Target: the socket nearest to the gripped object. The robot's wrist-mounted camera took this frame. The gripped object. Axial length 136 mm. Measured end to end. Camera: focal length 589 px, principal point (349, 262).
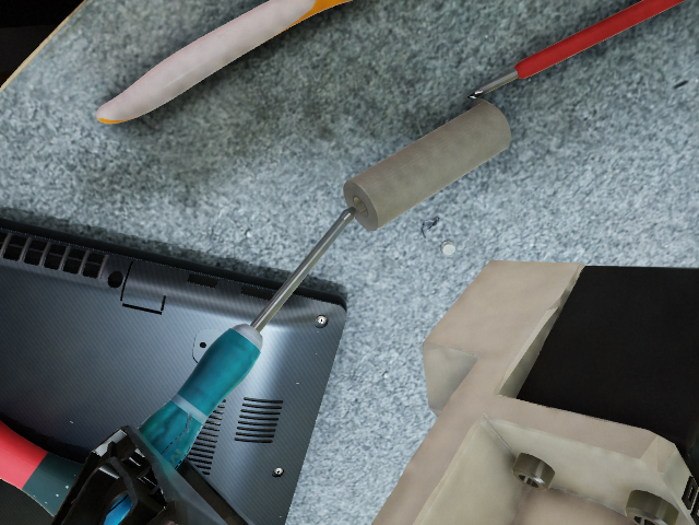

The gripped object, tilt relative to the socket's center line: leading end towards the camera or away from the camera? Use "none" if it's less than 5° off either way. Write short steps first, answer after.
If it were straight, the gripped object would be seen about 67° from end-on
It's seen about 66° from end-on
Its tail end leans 67 - 66 = 1° towards the camera, so its leading end points away from the camera
Answer: none

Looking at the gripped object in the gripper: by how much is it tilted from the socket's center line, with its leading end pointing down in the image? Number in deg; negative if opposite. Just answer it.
-19

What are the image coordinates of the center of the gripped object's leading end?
(353, 208)

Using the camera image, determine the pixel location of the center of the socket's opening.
(360, 206)

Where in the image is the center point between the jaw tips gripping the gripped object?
(143, 458)

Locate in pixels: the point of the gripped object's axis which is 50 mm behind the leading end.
(258, 329)

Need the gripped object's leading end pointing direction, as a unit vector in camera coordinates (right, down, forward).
[0.57, -0.75, 0.34]

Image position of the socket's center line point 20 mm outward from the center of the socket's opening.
(310, 236)

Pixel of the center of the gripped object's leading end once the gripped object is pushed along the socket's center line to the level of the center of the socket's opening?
(359, 204)

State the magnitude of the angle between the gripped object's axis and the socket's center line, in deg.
19°

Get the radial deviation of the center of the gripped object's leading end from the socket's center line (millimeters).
0.7 mm
